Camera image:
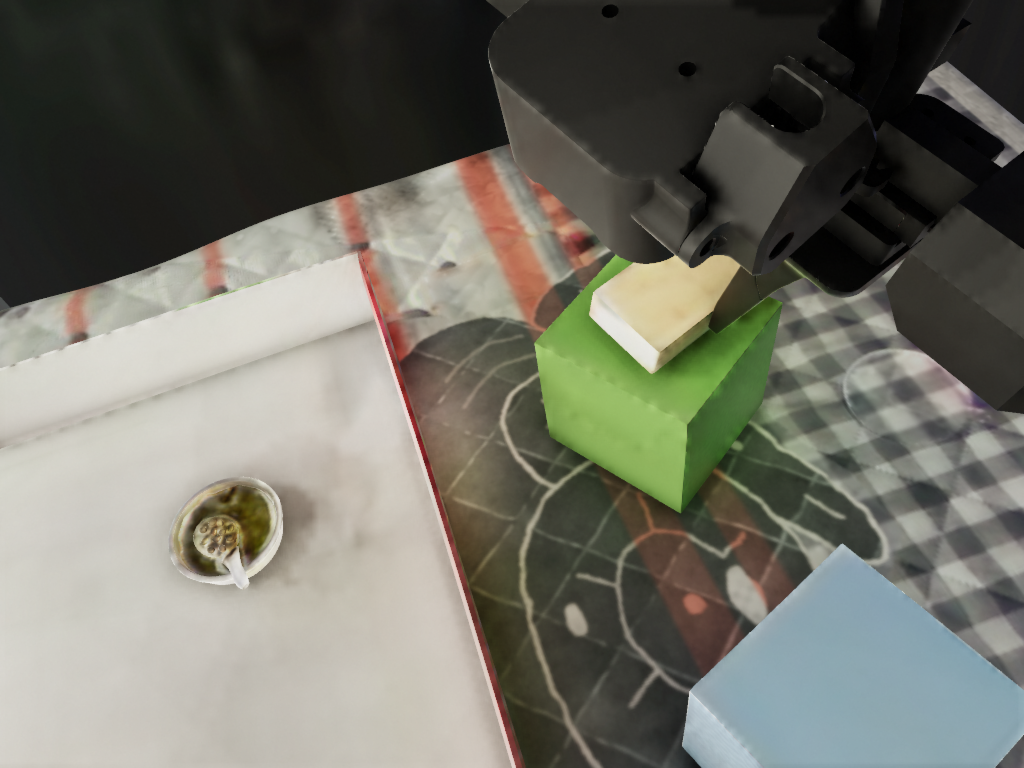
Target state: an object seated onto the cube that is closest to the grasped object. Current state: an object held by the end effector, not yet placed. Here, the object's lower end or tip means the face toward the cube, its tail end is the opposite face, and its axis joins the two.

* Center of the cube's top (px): [657, 322]
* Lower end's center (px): [683, 295]
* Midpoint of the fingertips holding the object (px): [690, 295]
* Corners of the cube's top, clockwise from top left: [632, 234], [784, 301], [687, 426], [532, 341]
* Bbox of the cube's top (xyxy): [532, 234, 784, 426]
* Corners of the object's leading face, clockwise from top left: [587, 315], [713, 223], [777, 276], [651, 376]
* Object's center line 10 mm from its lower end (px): [690, 278]
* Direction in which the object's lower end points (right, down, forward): [-0.03, 0.49, 0.87]
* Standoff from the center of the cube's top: 5.9 mm
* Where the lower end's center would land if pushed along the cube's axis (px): [683, 307]
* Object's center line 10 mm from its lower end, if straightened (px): [685, 275]
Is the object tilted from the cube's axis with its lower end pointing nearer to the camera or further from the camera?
Further
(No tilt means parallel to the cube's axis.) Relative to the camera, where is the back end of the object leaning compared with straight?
Toward the camera
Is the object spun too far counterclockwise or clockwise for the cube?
Clockwise
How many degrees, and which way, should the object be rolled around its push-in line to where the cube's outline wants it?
11° counterclockwise.
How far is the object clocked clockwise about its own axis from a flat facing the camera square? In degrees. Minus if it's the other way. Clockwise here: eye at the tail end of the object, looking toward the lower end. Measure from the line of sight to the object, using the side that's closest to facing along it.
28
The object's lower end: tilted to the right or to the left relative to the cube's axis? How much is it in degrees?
Left, 10°
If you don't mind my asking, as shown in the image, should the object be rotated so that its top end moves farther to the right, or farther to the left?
Its top end should move 10° farther to the left.
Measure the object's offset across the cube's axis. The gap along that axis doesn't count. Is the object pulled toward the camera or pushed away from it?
pushed
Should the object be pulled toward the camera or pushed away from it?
pulled
